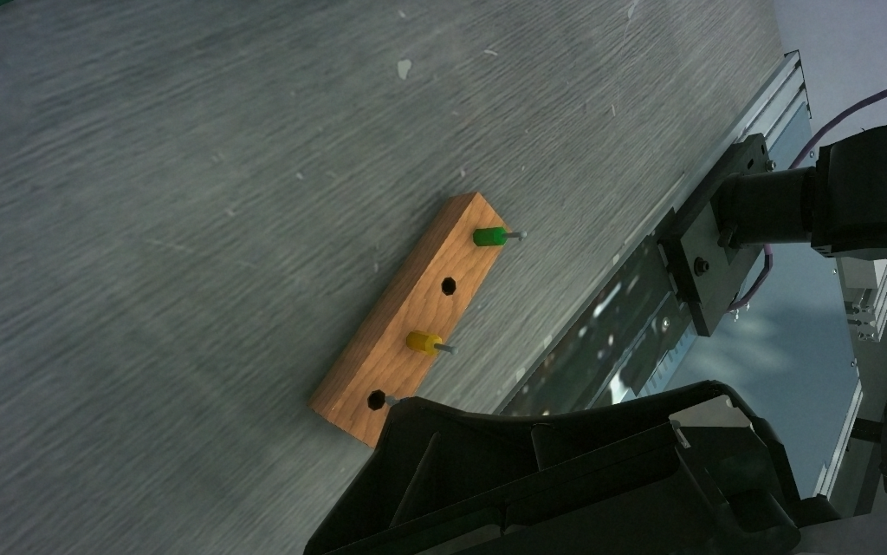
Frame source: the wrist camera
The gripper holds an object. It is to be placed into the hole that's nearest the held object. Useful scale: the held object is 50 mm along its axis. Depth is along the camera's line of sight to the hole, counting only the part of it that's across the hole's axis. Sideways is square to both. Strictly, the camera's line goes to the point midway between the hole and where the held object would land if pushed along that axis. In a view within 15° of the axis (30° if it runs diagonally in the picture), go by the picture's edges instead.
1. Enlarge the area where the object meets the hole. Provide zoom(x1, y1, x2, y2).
zoom(340, 330, 440, 430)
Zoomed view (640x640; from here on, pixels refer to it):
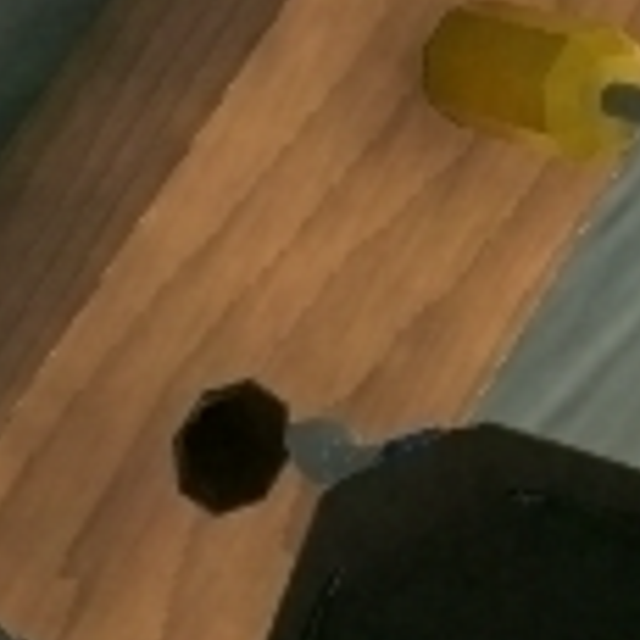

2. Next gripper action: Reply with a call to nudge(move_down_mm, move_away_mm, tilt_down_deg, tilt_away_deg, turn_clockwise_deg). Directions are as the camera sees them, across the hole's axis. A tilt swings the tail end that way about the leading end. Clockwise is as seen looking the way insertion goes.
nudge(2.6, -0.5, -1, 1, 0)

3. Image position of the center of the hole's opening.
[233, 447]

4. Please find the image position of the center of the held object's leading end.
[293, 433]

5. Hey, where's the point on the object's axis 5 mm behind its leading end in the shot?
[327, 452]

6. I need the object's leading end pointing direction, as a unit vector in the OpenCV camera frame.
[-0.57, -0.03, 0.82]

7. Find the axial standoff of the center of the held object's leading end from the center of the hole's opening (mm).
5.4 mm

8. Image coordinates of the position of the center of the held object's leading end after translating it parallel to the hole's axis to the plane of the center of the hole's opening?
[256, 415]

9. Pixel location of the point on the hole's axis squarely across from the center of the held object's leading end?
[269, 466]
